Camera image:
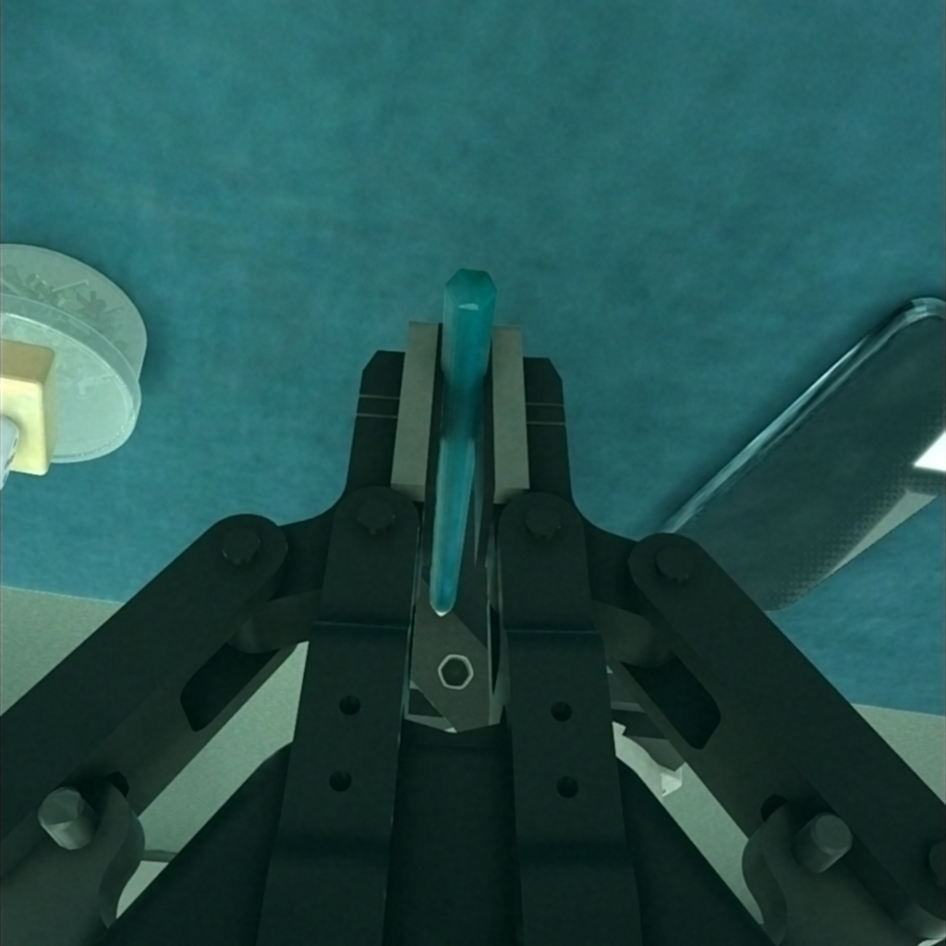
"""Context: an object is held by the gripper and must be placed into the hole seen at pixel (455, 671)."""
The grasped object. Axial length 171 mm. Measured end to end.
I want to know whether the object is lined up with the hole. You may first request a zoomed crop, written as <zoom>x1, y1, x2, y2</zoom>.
<zoom>320, 490, 550, 720</zoom>
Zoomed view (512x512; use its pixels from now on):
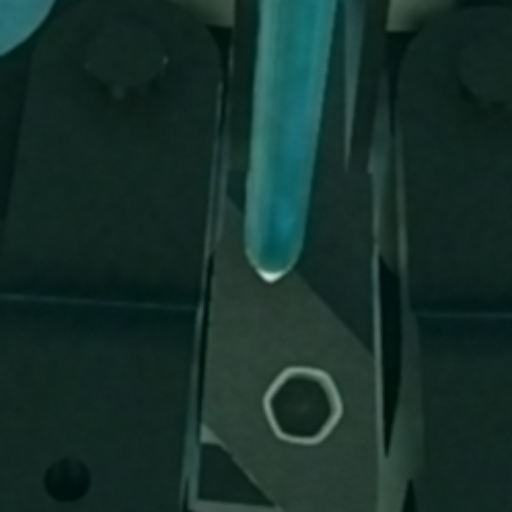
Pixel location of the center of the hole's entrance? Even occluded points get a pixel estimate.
(302, 405)
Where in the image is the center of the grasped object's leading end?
(269, 280)
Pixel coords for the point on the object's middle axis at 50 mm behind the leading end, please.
(281, 162)
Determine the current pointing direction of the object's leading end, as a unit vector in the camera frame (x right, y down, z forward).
[-0.06, 0.41, 0.91]
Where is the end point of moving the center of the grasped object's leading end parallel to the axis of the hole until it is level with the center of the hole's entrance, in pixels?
(269, 281)
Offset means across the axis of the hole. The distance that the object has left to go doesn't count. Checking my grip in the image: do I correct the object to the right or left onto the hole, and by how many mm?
Right, 4.6 mm
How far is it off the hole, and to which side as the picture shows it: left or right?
4.6 mm to the left
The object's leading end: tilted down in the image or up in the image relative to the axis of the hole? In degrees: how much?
Down, 11°
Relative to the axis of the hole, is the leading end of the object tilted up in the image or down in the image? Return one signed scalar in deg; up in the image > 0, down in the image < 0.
-11
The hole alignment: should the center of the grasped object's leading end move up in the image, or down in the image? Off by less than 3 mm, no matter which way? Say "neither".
Down
